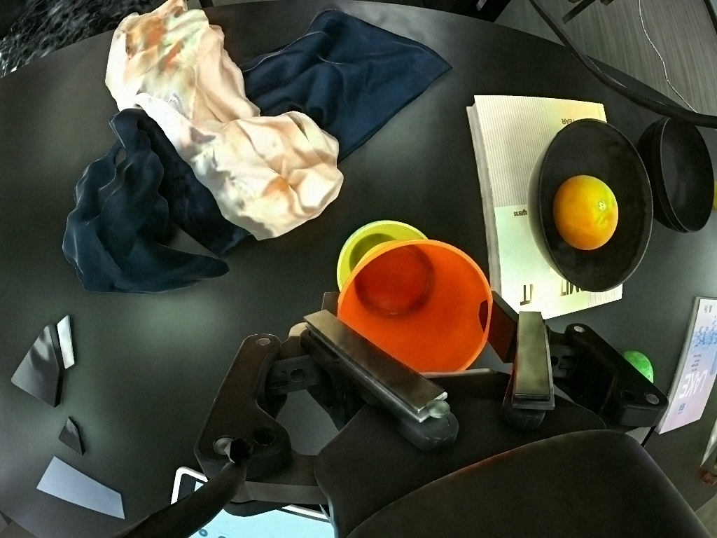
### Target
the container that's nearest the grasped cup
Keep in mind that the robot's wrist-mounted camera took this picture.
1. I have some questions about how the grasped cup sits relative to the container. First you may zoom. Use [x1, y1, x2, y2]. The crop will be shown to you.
[290, 190, 480, 380]
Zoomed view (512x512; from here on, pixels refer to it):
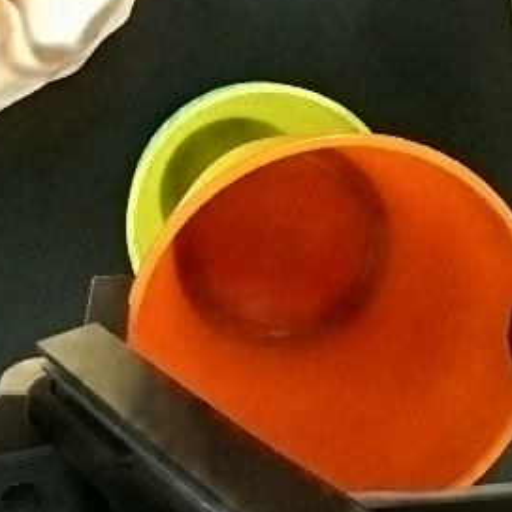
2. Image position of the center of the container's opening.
[268, 226]
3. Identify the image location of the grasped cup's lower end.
[280, 242]
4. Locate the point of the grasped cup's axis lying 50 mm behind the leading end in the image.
[312, 298]
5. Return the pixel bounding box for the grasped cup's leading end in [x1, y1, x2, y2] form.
[182, 144, 376, 335]
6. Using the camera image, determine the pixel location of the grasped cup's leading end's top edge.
[283, 144]
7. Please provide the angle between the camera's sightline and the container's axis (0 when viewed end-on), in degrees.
11°
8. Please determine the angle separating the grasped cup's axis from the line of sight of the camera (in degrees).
16°
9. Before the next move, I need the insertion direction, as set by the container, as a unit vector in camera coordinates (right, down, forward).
[-0.05, -0.12, 0.99]
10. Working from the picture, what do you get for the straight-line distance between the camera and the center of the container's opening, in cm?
24.4 cm
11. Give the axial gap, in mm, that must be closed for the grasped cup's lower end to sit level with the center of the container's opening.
Hard to tell when looking along the axis: roughly 0 to 14 mm. A look from the side would help.
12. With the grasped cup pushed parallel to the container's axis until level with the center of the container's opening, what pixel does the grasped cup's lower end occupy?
[275, 237]
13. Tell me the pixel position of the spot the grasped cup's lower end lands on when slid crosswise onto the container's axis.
[273, 231]
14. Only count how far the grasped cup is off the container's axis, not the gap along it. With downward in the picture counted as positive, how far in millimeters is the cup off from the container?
+2.9 mm
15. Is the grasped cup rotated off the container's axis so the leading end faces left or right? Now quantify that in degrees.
right, 1°
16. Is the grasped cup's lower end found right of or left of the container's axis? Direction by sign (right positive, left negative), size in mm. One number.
2.1
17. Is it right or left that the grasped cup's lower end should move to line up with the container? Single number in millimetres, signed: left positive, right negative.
2.1
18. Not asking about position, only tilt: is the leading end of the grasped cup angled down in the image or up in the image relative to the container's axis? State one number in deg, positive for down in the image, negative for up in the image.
-5
